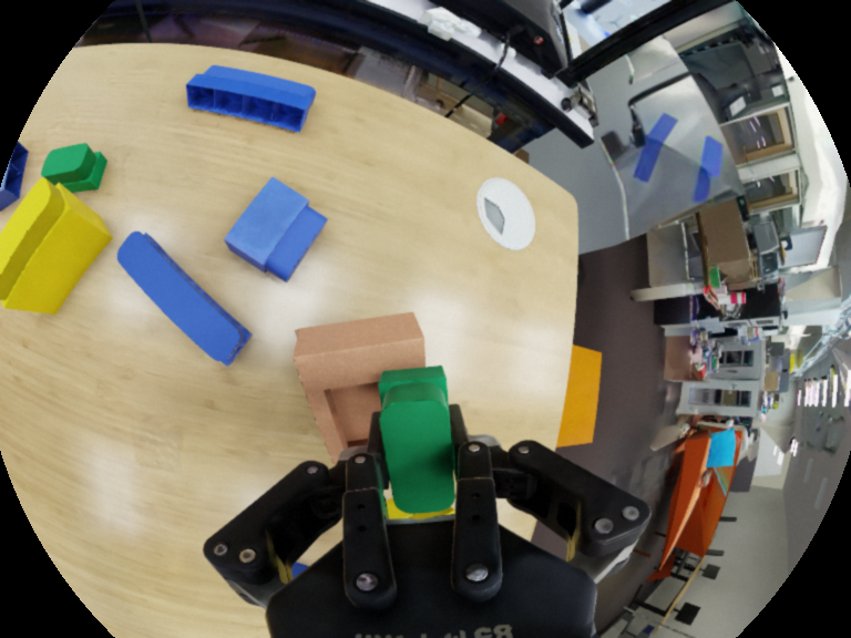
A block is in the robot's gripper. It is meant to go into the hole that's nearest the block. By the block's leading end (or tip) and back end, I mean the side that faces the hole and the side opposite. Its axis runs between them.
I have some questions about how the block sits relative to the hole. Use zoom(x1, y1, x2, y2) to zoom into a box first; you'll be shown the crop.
zoom(240, 260, 510, 530)
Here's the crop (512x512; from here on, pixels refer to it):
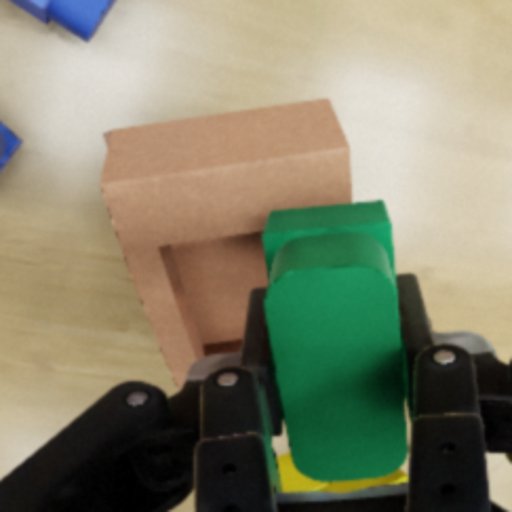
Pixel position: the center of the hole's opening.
[235, 315]
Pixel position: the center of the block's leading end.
[338, 309]
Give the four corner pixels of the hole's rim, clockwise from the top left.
[157, 246], [274, 228], [297, 367], [204, 381]
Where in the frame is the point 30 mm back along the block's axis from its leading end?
[340, 366]
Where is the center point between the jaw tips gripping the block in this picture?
[338, 313]
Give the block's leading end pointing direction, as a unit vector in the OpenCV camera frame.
[-0.04, -0.13, 0.99]
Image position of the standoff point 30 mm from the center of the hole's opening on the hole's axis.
[244, 392]
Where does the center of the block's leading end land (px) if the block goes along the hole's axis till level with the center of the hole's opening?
[327, 273]
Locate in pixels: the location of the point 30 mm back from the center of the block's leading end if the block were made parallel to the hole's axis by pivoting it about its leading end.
[364, 394]
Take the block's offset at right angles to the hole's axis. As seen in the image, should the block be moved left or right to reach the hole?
Left
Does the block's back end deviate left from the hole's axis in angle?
yes
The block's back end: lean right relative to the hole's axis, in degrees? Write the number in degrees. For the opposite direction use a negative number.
-9
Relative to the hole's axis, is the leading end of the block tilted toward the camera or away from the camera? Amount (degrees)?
away, 22 degrees
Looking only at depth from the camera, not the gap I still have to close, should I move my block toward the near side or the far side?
Toward the far side.
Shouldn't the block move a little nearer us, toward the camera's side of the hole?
No
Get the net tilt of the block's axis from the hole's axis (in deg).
23 degrees
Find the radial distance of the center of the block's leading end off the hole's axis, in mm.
32.5 mm
